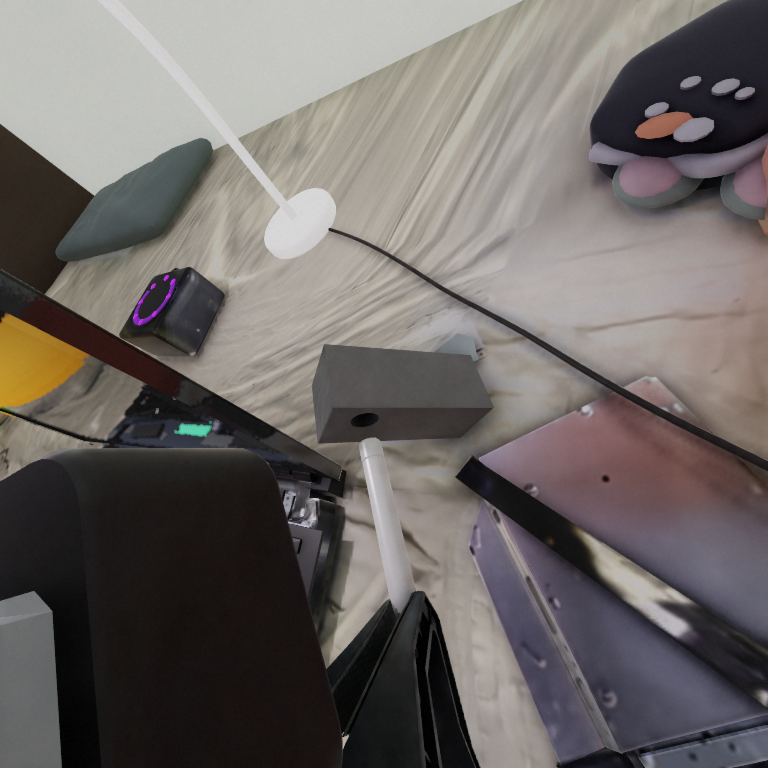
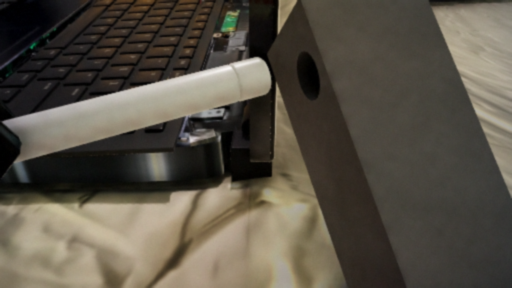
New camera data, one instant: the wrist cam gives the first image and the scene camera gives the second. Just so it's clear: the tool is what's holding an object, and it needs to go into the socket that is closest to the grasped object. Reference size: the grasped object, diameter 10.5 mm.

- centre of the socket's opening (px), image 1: [364, 420]
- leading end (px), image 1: [369, 441]
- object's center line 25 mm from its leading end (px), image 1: [380, 493]
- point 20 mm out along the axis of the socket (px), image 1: [371, 456]
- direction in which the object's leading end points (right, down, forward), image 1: [-0.22, -0.82, 0.52]
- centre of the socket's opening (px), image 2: [307, 76]
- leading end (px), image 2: [265, 74]
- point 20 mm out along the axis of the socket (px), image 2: [244, 91]
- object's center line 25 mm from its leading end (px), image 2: [178, 97]
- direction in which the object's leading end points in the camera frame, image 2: [0.92, -0.28, 0.28]
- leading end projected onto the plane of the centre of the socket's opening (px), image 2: [311, 64]
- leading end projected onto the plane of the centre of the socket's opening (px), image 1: [364, 415]

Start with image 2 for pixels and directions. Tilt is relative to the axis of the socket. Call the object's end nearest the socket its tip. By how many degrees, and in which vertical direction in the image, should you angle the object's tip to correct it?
2° down

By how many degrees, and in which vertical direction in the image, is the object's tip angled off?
2° up

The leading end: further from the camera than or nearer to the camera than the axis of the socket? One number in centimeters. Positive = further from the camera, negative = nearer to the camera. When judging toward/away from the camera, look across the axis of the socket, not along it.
-0.4

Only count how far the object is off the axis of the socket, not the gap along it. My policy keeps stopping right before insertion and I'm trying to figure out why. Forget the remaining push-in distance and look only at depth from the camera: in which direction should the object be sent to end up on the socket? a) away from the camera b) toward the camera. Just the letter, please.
a

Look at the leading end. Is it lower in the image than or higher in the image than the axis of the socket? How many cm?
0.3 cm higher

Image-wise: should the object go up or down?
Down
